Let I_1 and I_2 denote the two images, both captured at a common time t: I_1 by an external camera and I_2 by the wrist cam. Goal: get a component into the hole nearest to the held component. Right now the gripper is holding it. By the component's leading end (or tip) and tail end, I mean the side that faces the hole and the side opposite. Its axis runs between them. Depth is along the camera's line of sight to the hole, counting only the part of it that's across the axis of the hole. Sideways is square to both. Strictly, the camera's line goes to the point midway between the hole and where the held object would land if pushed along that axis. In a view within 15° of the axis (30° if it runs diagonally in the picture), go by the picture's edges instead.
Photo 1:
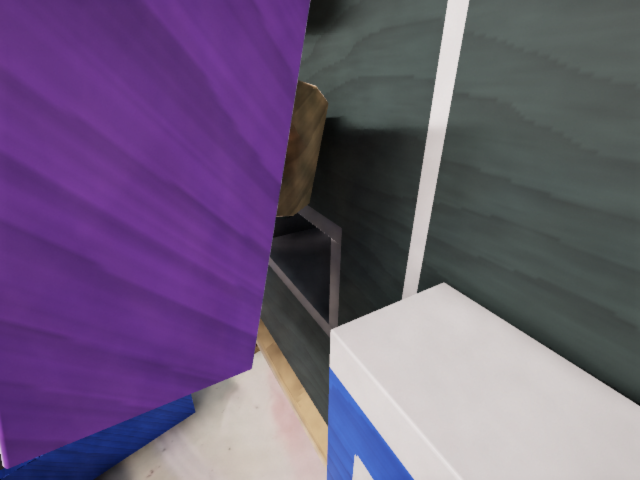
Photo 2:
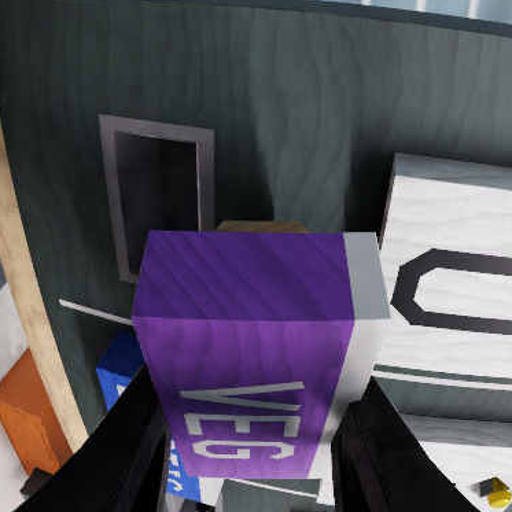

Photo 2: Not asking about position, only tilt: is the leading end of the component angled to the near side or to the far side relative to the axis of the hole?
near side

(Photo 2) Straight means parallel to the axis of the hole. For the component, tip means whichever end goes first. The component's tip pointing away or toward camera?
toward

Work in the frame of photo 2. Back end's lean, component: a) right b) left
a

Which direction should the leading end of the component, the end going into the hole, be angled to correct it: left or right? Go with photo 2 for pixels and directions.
right

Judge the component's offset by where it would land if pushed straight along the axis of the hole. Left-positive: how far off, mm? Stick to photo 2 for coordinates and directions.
-27.5 mm

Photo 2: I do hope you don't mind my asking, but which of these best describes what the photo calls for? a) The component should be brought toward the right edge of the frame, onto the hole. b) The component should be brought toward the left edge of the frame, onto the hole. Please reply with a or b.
b

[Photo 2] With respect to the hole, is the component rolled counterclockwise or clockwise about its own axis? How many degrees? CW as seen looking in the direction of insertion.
0°
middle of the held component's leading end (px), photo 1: [254, 136]
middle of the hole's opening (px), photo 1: [284, 240]
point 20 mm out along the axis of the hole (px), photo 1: [203, 261]
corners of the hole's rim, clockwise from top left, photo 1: [252, 179], [329, 238], [327, 321], [258, 242]
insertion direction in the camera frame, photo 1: [0.86, -0.23, 0.45]
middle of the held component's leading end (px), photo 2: [260, 277]
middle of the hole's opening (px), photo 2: [160, 215]
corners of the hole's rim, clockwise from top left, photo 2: [114, 131], [197, 144], [201, 288], [131, 271]
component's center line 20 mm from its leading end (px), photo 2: [259, 354]
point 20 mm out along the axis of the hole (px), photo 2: [123, 265]
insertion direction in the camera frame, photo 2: [0.26, -0.41, 0.88]
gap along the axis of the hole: 7.7 mm
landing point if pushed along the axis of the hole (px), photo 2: [268, 257]
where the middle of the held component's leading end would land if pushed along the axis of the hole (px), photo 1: [291, 132]
